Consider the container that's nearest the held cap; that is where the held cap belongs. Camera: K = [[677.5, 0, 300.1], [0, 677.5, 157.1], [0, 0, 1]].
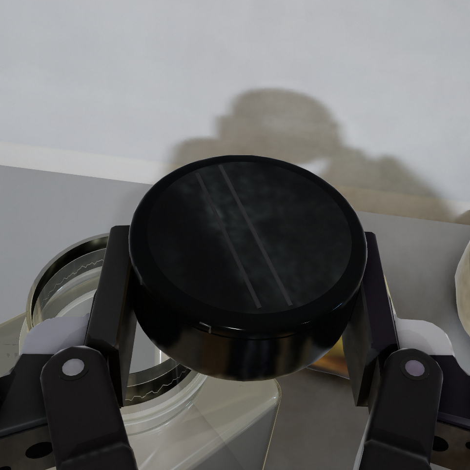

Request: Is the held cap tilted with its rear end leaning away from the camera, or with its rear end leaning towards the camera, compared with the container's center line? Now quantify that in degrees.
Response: 1 deg away
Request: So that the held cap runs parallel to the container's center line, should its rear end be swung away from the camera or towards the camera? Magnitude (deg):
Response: 1 deg towards
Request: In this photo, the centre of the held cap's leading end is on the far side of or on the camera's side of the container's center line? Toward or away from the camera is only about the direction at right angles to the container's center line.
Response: Camera's side
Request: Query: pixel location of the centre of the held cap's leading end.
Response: [243, 283]
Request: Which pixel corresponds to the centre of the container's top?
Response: [121, 298]
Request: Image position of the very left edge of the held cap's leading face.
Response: [130, 281]
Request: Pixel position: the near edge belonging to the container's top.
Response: [111, 381]
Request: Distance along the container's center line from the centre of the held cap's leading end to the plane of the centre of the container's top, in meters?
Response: 0.021 m
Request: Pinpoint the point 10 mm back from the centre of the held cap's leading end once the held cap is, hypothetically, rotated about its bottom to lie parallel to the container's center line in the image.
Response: [247, 257]
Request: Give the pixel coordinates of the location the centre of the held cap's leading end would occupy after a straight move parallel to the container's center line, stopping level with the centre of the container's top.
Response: [236, 331]
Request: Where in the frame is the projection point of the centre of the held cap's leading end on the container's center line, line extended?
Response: [118, 248]
